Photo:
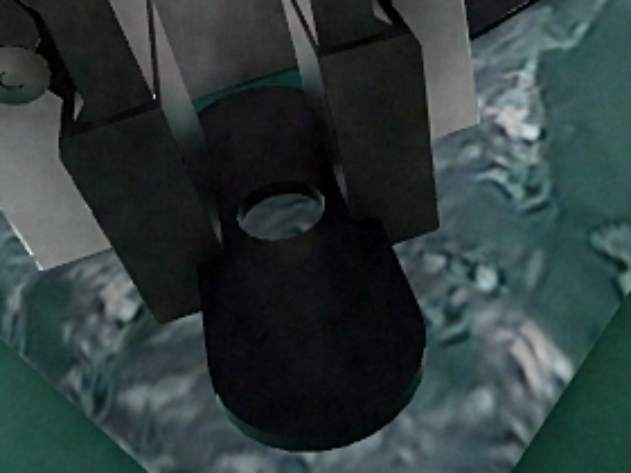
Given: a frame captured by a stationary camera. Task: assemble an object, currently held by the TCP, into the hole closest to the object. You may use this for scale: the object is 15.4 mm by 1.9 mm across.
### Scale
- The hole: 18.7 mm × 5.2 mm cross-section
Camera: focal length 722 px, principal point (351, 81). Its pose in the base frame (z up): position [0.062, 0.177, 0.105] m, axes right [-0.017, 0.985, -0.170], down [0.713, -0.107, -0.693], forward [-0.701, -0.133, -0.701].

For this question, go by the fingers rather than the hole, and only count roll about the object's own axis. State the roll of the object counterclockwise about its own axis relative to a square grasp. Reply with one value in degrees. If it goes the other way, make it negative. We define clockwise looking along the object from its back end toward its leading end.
-5
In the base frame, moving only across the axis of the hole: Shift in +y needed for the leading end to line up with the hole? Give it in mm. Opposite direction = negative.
1
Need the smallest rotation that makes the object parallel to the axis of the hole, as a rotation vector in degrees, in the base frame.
[0, 0, 0]
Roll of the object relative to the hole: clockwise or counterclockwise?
clockwise
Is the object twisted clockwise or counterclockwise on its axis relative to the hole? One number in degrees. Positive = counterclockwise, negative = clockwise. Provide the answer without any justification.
-6
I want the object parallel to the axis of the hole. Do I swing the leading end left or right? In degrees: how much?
0°
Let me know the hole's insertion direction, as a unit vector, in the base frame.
[-0.93, -0.31, -0.20]
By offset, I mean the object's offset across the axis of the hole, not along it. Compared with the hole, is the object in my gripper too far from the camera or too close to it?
It's too close to the camera.
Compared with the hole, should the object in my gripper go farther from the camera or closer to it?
It should go farther from the camera.
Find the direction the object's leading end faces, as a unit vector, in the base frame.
[-0.93, -0.31, -0.20]
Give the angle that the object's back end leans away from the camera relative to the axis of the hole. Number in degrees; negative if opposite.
0
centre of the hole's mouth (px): (258, 101)
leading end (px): (248, 94)
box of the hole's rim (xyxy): [173, 65, 340, 141]
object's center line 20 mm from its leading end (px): (280, 208)
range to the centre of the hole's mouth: 8.3 cm
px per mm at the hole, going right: 8.9
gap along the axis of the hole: 1 mm
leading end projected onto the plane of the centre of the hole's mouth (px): (247, 90)
